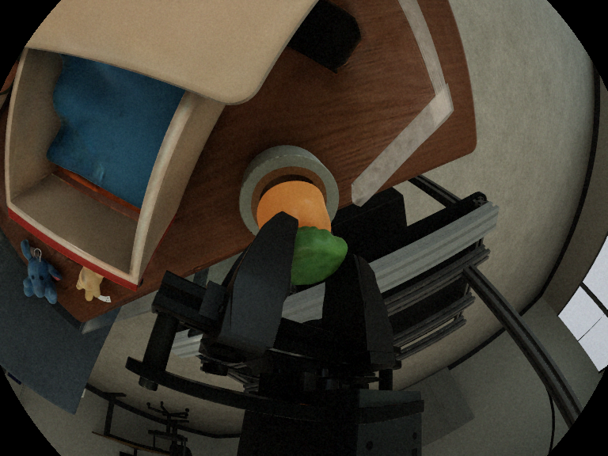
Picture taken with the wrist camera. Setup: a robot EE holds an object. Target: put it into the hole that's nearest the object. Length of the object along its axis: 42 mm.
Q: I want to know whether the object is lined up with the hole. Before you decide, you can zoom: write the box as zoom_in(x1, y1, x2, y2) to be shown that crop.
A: zoom_in(190, 90, 390, 290)
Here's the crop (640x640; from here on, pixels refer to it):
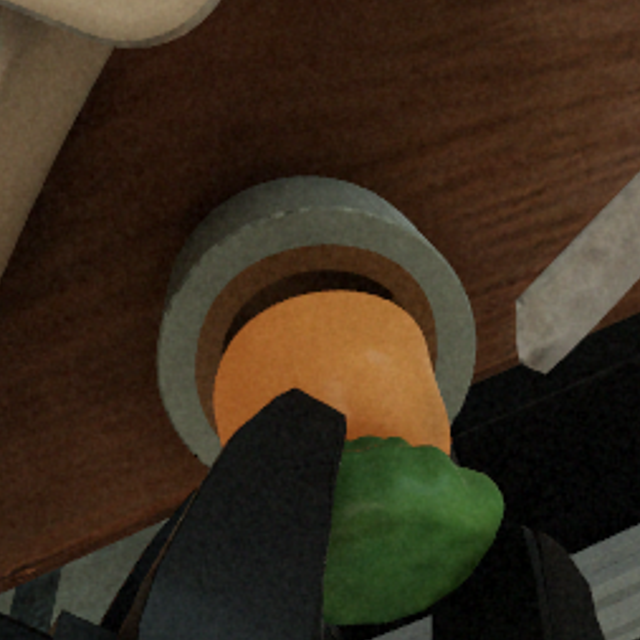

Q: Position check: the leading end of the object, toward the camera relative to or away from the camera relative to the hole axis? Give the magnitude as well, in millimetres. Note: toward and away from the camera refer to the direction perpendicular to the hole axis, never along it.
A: 7.9 mm toward

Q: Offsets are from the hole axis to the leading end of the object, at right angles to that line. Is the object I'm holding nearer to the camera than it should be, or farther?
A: It's nearer than it should be.

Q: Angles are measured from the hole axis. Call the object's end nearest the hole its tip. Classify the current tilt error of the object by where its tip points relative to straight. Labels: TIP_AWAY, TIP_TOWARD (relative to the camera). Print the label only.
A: TIP_TOWARD

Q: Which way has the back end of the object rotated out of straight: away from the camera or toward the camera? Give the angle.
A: Away from the camera, 8.5°
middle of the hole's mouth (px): [320, 367]
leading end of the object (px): [324, 388]
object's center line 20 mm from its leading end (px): [350, 464]
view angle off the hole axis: 26.5°
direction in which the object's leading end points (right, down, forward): [-0.23, -0.62, 0.75]
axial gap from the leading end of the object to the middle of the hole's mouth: 23.9 mm
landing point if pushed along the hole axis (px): [308, 334]
